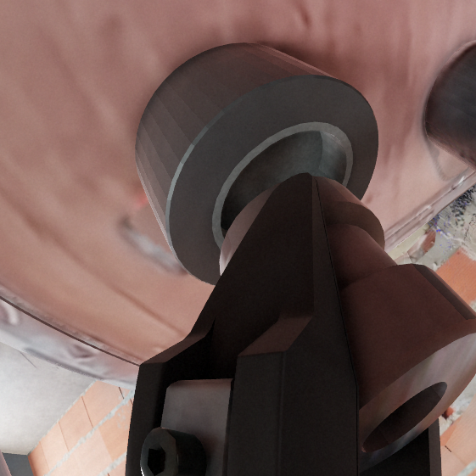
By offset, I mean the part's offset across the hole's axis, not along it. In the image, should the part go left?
No
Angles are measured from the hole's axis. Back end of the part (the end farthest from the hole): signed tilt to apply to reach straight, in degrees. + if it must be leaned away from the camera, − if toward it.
17°
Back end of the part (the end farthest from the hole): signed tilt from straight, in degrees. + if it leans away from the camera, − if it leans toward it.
-17°
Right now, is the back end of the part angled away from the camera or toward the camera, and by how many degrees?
Toward the camera, 17 degrees
